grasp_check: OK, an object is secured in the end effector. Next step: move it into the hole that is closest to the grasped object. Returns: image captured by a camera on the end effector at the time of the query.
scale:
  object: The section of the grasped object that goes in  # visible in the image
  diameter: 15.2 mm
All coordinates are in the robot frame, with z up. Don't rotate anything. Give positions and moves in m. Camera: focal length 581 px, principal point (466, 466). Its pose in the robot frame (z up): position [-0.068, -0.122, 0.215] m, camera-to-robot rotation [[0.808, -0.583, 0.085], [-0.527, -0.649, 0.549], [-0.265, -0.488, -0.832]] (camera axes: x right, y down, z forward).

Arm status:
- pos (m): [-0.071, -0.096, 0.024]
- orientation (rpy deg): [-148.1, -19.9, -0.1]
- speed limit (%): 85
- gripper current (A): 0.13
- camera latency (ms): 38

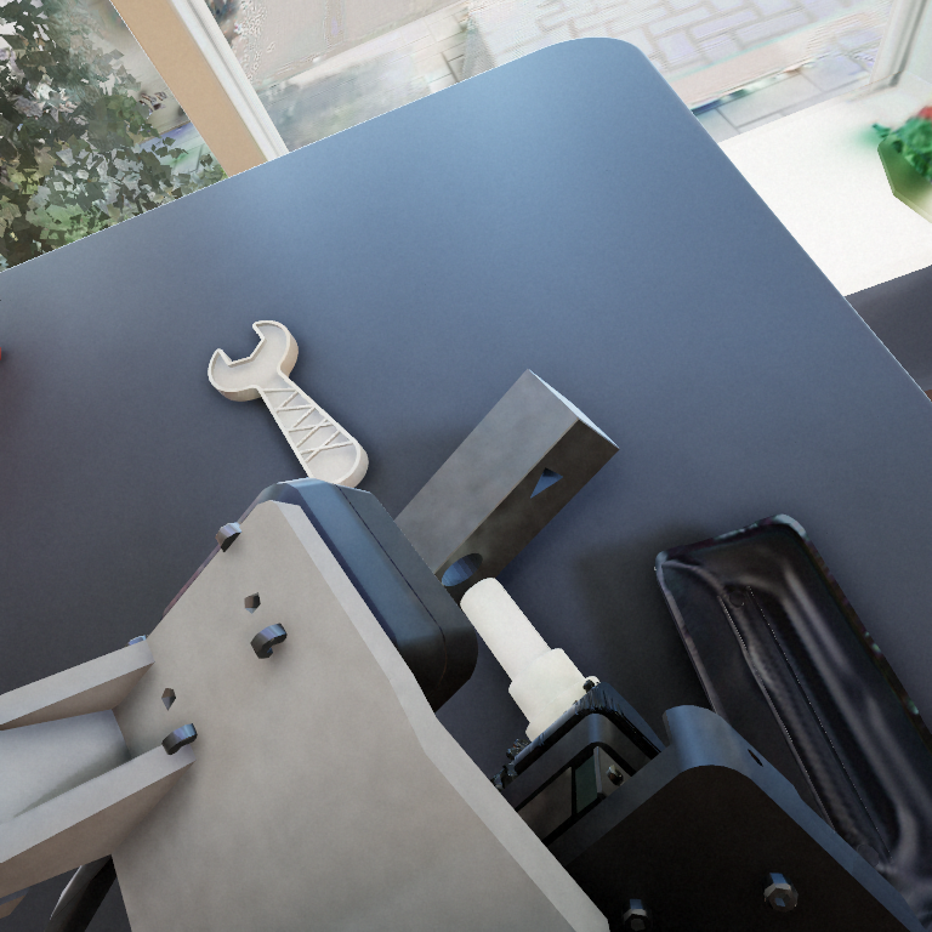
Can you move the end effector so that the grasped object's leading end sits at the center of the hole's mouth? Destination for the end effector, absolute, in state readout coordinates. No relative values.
[-0.071, -0.087, 0.026]
